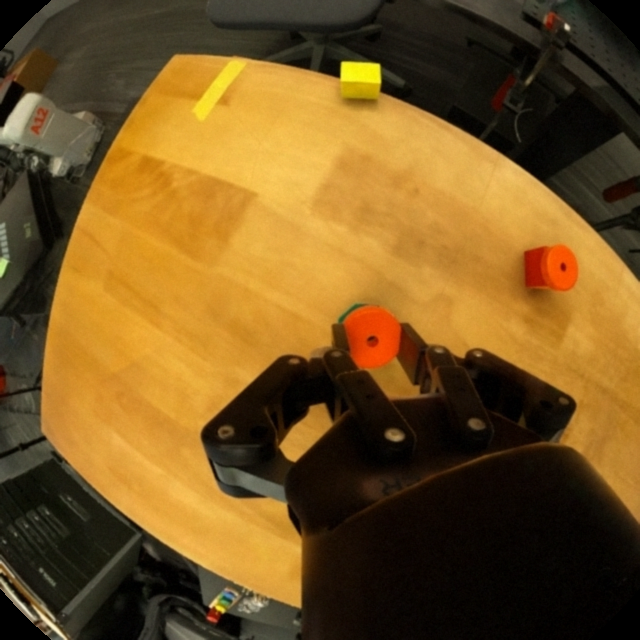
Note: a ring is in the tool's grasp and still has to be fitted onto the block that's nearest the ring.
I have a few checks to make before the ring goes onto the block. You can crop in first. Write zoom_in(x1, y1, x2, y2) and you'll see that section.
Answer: zoom_in(310, 270, 420, 380)
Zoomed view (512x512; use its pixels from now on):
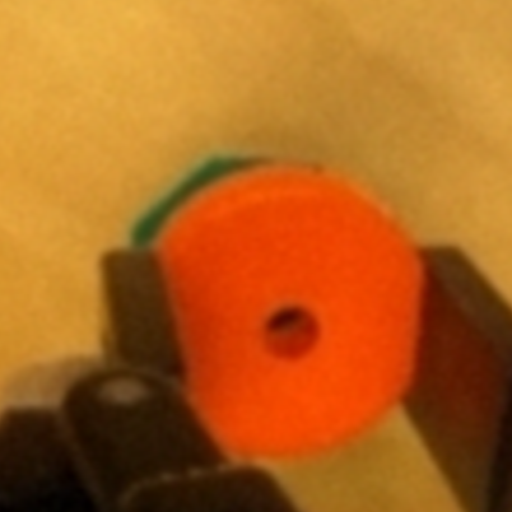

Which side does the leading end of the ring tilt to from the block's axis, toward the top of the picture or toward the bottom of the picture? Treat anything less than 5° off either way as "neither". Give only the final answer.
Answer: Up

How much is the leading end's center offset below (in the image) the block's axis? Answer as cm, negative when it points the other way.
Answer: -0.06
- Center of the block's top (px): (254, 290)
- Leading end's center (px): (276, 300)
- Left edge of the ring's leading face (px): (135, 306)
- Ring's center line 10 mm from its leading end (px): (291, 331)
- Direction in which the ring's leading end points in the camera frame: [-0.03, -0.33, 0.94]

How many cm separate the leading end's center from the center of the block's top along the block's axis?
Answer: Unclear when looking along the axis: about 0.50 to 2.50 cm. A side view would help.
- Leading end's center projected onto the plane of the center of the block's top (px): (267, 286)
